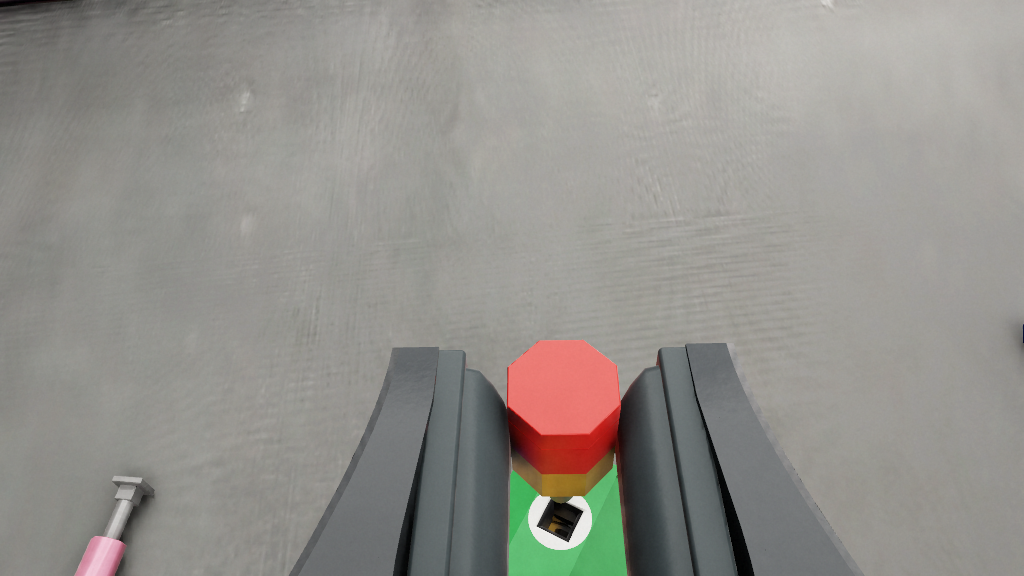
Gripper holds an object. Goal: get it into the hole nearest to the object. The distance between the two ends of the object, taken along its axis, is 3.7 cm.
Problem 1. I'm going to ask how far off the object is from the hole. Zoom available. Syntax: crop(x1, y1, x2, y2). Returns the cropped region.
crop(450, 366, 660, 576)
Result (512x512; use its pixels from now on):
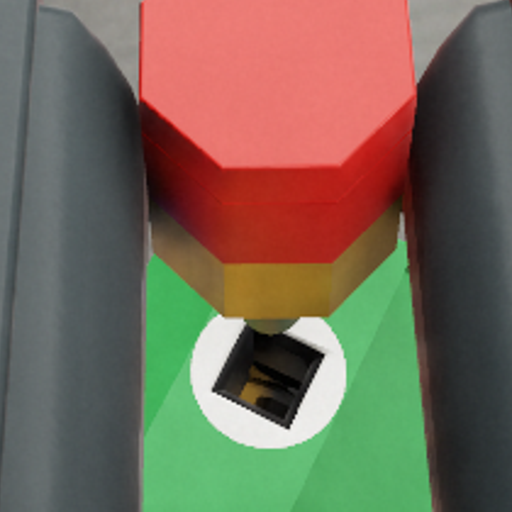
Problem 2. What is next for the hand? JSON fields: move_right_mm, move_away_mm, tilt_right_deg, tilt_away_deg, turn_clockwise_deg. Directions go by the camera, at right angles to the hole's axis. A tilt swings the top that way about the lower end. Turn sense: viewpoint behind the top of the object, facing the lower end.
{"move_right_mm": -0.2, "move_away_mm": 3.5, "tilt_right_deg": -1, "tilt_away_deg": -1, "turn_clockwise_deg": 0}
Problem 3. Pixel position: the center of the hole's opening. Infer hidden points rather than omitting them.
(268, 370)
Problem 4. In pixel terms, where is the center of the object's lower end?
(270, 312)
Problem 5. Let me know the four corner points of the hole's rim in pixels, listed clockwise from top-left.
(251, 319), (321, 354), (286, 424), (215, 387)
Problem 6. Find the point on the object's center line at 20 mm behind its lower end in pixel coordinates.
(272, 184)
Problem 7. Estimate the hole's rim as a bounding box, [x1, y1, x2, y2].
[215, 319, 321, 424]
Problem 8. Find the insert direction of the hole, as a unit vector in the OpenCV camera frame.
[0.06, 0.62, 0.78]
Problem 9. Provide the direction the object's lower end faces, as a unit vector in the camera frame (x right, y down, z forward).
[0.04, 0.63, 0.77]
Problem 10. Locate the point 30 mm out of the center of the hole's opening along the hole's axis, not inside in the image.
(266, 209)
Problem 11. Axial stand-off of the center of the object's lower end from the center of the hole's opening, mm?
20.3 mm
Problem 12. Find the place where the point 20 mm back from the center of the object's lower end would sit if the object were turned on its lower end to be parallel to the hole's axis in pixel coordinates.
(269, 188)
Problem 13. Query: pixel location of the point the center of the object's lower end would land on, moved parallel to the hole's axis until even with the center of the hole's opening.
(271, 412)
